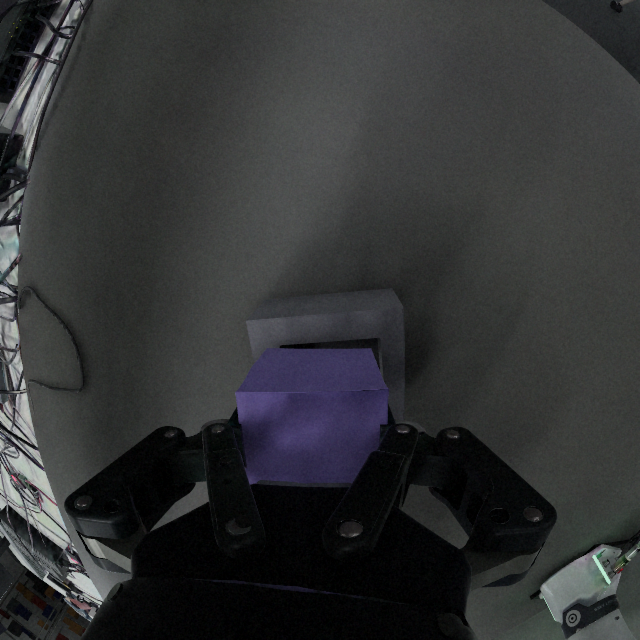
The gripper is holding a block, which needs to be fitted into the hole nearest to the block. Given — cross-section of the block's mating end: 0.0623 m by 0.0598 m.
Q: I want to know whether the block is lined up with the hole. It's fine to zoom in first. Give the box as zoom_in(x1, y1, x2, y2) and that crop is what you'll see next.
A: zoom_in(180, 260, 430, 510)
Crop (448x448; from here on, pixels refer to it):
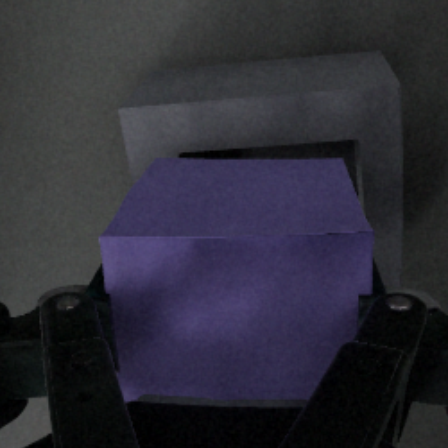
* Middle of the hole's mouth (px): (276, 223)
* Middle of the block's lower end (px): (250, 243)
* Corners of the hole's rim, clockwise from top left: (177, 152), (363, 138), (368, 287), (203, 296)
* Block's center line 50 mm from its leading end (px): (240, 321)
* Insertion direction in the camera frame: [0.08, -0.32, 0.94]
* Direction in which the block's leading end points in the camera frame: [0.05, -0.17, 0.98]
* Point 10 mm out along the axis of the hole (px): (275, 238)
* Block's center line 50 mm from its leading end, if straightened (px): (235, 345)
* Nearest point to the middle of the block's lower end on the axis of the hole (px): (274, 250)
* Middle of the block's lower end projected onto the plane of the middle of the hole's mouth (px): (254, 217)
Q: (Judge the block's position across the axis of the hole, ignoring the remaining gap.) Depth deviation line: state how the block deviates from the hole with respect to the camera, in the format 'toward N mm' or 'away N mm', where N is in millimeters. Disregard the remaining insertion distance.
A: toward 1.8 mm
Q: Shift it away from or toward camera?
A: Away
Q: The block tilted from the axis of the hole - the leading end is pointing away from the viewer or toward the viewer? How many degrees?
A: Away, 8.9 degrees
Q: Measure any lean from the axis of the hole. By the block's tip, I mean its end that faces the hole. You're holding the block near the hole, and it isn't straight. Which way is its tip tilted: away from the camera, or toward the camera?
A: away
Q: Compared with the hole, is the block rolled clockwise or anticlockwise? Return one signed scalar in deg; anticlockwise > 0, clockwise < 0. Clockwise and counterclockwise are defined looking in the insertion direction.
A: -5.3
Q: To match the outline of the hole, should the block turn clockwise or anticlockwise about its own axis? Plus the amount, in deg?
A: Anticlockwise, 5.3 degrees
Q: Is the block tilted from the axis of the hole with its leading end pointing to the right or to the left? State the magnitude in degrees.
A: Left, 0.7 degrees
